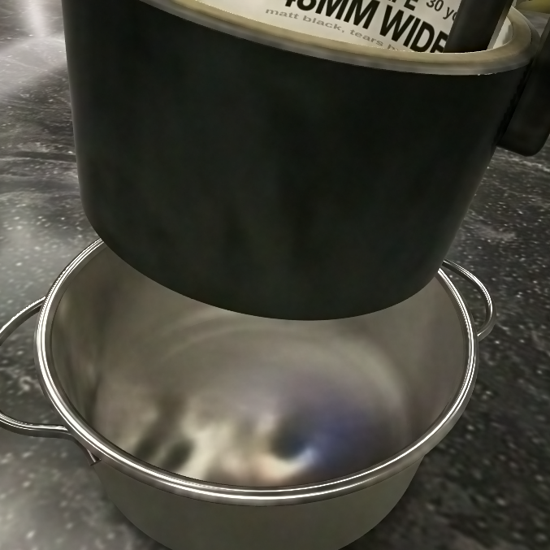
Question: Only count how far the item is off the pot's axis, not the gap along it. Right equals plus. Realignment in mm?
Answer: -1 mm
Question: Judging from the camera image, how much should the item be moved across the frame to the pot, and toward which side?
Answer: 1 mm toward the left
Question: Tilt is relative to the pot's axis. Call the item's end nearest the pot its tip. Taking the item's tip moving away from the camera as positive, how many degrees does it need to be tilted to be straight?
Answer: -2°
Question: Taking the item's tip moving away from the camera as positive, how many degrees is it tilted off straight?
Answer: 2°
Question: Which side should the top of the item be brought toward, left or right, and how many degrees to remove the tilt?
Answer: Left, 7°
